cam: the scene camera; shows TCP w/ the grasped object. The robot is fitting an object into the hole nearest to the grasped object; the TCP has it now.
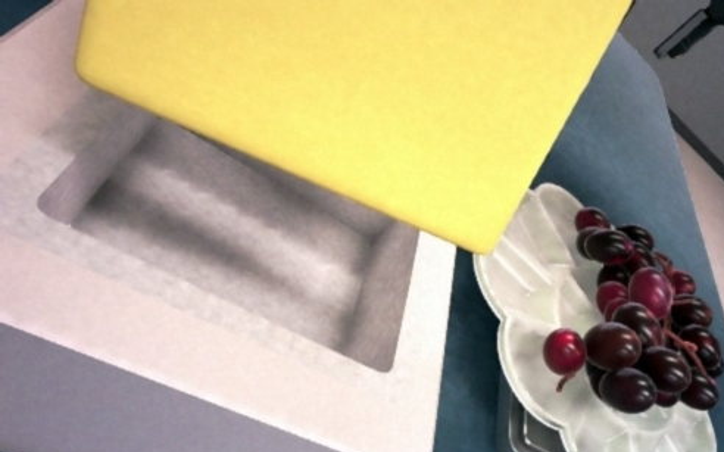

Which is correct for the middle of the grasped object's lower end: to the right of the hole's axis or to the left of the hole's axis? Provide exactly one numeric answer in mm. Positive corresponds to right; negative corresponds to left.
-1.5
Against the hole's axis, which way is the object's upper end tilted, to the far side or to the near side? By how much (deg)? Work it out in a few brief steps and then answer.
If it were straight, the object would be seen about 54° from end-on
It's seen about 77° from end-on
Its upper end leans 77 - 54 = 23° to the far side, so its leading end points to the near side
Answer: Far side, 23°
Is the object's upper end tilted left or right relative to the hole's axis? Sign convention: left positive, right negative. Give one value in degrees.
13
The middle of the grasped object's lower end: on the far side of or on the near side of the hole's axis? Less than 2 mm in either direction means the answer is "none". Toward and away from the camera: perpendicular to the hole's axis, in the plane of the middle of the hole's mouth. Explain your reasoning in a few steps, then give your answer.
Leading end at (321, 138), hole at (290, 192)
Gap along the axis ≈ 21.7 mm
Pushed straight in, it lands at (279, 196)
Its miss has a component of 9.4 px to the near side
Scale that way ≈ 2.78 px/mm
Offset = 9.4 / 2.78 = 3.4 mm
Answer: Near side
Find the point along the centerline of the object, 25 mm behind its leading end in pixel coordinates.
(368, 26)
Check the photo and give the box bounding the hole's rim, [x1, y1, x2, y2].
[28, 25, 428, 379]
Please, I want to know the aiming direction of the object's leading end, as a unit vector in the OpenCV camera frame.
[-0.47, 0.81, 0.35]
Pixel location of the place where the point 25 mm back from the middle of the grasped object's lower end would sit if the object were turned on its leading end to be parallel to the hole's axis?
(383, 53)
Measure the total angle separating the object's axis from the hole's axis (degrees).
26°
